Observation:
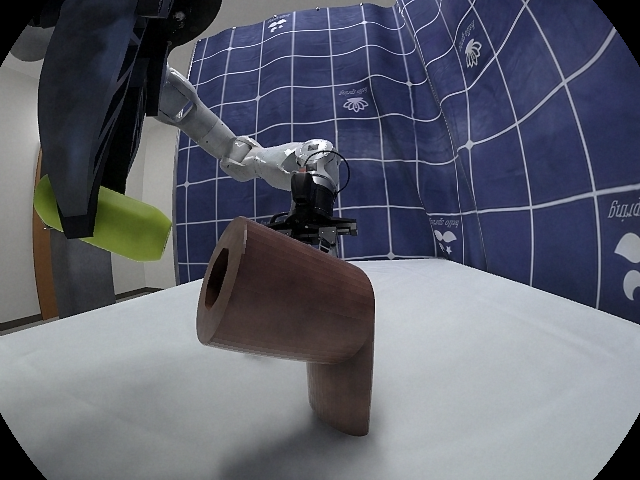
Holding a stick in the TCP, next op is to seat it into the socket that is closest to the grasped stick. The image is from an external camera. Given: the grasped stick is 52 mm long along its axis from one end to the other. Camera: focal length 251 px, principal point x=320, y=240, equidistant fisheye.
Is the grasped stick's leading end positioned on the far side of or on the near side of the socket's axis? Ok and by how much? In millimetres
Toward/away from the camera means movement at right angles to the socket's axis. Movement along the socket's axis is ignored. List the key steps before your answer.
Leading end at x=166, y=241, socket at x=215, y=278
Gap along the axis ≈ 18.6 mm
Pushed straight in, it lands at x=216, y=260
Its miss has a component of 5.1 px to the far side
Scale that way ≈ 0.63 px/mm
Offset = 5.1 / 0.63 = 8.1 mm
=> 8.1 mm to the far side
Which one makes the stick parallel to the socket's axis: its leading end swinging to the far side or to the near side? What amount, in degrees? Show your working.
Leading end at x=166, y=241
50 mm back along its center line: x=47, y=194
If it were straight, that would be at x=46, y=186
The difference has a component of 3.0 px to the far side
At about 1.25 px/mm, that's 3.0 / 1.25 = 2.4 mm
Its tail end leans asin(2.4 / 50) = 3° that way, so its leading end points to the near side
=> 3° to the far side
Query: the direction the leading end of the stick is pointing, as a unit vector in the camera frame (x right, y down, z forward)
[0.81, 0.31, 0.50]
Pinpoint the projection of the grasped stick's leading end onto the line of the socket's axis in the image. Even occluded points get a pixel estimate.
x=160, y=258
